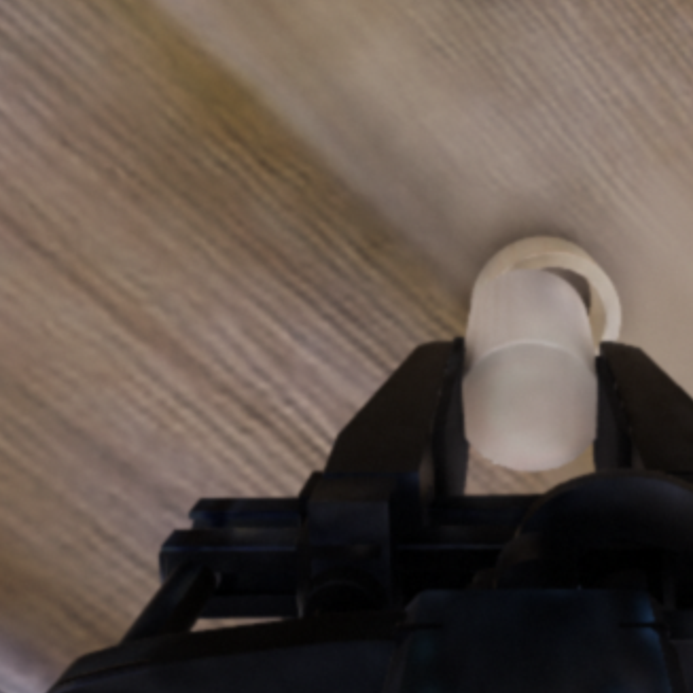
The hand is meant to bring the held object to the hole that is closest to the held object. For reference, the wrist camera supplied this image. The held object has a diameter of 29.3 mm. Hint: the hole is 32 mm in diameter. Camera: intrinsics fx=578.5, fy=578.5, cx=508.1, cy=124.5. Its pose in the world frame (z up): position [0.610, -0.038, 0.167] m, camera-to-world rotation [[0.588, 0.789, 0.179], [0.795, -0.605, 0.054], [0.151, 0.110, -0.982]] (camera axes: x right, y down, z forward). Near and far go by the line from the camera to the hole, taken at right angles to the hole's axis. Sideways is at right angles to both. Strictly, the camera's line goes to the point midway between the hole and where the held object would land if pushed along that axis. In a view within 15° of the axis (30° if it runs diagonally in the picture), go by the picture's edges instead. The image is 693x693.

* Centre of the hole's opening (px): (549, 324)
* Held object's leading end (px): (528, 323)
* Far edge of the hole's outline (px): (572, 373)
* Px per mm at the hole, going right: 3.6
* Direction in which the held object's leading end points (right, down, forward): [0.02, -0.20, 0.98]
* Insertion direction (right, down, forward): [-0.15, -0.11, 0.98]
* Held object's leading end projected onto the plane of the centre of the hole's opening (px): (516, 295)
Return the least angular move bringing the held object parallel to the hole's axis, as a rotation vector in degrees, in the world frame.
[-11, 2, 0]
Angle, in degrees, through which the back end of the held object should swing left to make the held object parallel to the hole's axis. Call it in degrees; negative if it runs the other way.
-11.2
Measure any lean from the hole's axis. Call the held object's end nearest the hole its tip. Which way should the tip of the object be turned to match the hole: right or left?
Left
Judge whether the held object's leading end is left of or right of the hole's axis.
Left
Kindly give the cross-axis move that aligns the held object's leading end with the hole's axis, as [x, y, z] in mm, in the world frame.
[12.9, 2.2, 0.0]
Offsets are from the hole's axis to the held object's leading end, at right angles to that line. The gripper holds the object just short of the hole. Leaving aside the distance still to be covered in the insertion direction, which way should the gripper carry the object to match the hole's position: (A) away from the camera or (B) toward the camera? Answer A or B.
A
